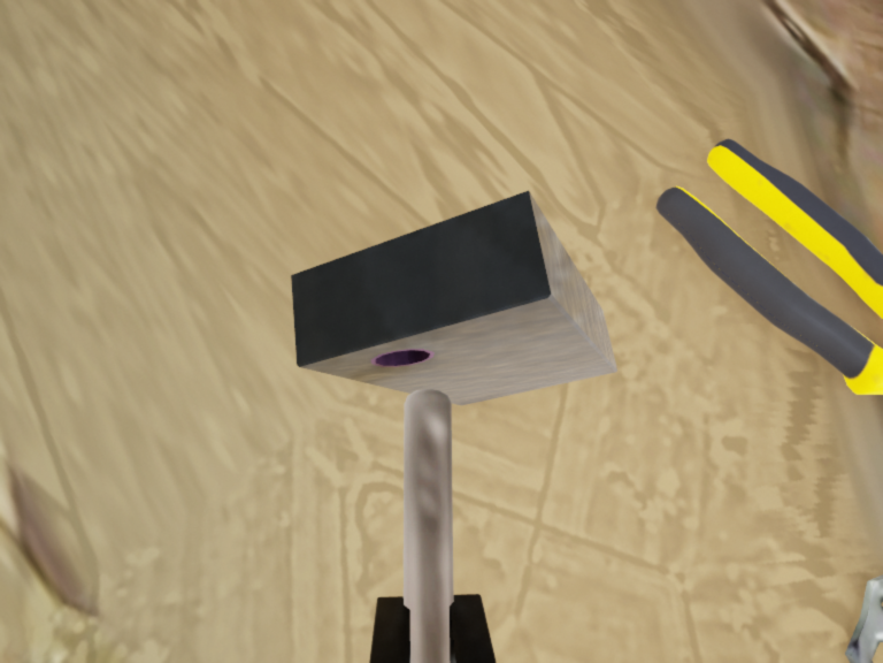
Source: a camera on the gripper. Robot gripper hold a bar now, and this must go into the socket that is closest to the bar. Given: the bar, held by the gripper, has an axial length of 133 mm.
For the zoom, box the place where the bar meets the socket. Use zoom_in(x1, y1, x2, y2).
zoom_in(300, 300, 590, 590)
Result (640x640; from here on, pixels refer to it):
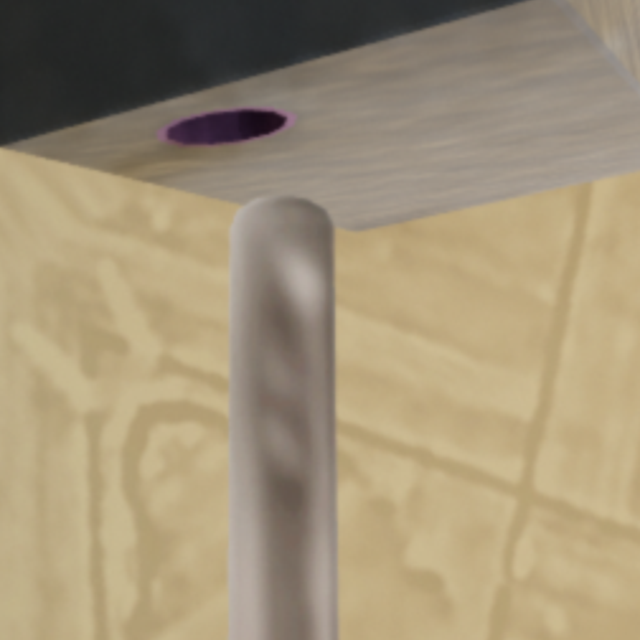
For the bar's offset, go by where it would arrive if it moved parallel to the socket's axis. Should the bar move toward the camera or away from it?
toward
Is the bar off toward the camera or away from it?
away
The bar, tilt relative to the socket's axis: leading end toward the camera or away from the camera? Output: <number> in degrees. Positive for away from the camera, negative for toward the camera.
-7
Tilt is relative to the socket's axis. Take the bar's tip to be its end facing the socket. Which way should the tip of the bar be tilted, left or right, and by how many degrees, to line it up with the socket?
Left, 7 degrees
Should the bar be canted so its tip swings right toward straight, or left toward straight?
Left
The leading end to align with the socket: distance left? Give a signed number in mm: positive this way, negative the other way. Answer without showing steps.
5
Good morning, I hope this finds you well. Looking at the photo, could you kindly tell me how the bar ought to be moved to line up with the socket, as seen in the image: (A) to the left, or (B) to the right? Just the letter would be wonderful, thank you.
A
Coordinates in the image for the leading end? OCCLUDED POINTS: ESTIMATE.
(280,195)
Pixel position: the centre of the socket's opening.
(226,127)
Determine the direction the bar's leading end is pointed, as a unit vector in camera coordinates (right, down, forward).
[-0.02, -0.98, 0.19]
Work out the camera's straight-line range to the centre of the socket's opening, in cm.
14.0 cm
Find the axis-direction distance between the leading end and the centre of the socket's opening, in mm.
8 mm
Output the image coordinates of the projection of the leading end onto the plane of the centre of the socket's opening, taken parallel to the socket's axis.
(271,126)
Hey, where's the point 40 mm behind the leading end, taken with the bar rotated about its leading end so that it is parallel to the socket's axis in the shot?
(330,562)
